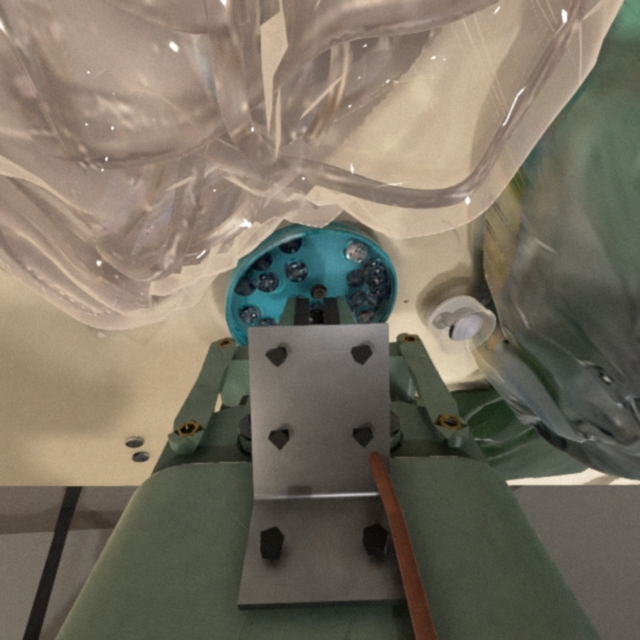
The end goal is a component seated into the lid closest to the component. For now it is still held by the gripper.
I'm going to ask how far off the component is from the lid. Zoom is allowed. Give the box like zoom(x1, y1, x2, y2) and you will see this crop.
zoom(150, 140, 450, 440)
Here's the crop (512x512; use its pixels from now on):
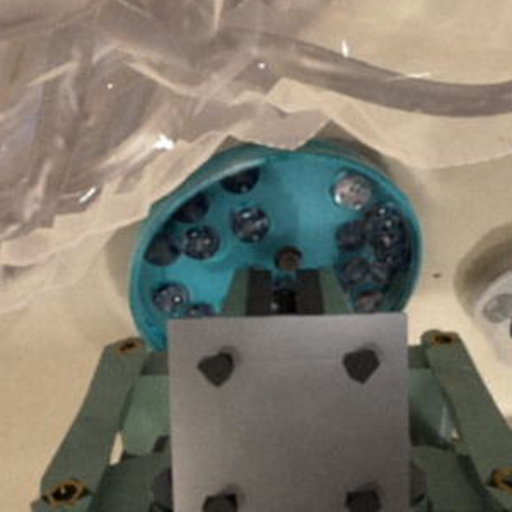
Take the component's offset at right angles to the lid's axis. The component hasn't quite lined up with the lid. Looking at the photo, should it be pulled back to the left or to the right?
It should be pulled back to the right.
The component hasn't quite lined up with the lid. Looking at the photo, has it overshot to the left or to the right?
It has overshot to the left.
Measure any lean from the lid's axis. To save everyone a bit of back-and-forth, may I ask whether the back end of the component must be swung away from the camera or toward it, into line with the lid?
Away
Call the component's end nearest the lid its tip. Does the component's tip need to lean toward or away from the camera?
It needs to lean toward the camera.
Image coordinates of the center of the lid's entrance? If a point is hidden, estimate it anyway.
(283, 291)
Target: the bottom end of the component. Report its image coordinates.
(284, 303)
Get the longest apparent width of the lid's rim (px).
290
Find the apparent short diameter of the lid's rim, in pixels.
215
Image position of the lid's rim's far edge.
(312, 376)
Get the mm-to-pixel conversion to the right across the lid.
2.9
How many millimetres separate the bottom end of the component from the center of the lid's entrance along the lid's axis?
6 mm
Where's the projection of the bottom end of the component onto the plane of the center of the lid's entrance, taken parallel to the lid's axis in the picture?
(280, 292)
